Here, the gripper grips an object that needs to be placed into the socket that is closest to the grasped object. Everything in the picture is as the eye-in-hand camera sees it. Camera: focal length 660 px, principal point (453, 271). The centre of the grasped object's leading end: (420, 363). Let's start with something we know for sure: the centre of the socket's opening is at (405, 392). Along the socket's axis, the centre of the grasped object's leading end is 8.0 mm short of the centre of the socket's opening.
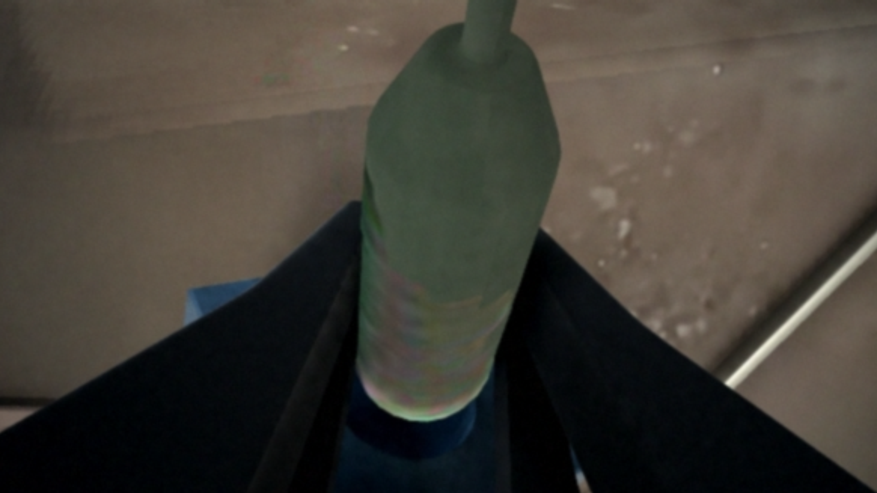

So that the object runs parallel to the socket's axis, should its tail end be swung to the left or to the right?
right

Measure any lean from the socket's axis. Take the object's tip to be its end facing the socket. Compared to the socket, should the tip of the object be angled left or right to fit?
Left.

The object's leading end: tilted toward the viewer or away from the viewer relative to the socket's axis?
away

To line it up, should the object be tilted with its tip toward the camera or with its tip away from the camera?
Tilt it 15° with its tip toward the camera.

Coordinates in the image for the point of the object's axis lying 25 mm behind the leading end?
(437, 275)

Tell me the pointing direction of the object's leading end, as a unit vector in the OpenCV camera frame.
[-0.13, 0.58, 0.80]

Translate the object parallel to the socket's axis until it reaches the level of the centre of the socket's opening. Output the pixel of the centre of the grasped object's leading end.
(406, 392)

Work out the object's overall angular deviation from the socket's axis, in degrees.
16
